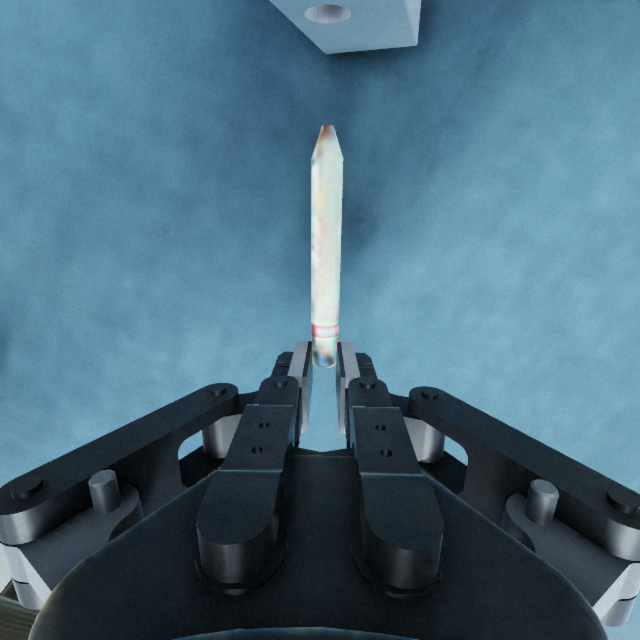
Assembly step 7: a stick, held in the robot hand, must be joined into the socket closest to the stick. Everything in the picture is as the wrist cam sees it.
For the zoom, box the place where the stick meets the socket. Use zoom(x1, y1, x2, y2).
zoom(180, 0, 480, 300)
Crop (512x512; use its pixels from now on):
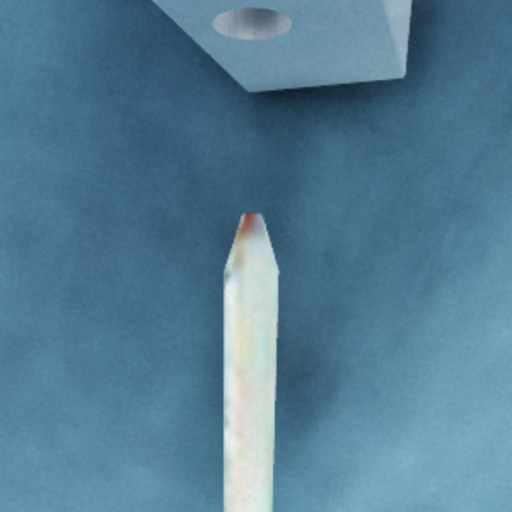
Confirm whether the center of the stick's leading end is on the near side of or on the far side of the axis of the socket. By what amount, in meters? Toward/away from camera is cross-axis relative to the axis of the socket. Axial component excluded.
Near side, 0.0017 m
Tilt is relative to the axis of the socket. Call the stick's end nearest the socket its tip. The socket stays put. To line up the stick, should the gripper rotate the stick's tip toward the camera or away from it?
Rotate the tip 5° toward the camera.
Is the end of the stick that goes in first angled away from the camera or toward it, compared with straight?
away
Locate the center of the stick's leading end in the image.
(252, 214)
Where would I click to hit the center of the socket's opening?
(252, 24)
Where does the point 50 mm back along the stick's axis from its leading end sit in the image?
(248, 453)
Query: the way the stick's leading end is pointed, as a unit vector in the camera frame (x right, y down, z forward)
[0.01, -0.95, -0.30]
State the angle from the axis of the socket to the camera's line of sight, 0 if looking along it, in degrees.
72°
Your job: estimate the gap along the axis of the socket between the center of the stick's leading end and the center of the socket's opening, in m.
0.0323 m
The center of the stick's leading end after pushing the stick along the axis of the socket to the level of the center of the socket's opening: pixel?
(254, 20)
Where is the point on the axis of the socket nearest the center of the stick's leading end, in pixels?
(250, 215)
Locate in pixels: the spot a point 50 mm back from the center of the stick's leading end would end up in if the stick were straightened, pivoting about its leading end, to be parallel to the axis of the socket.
(249, 449)
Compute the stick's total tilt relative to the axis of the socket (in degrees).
5°
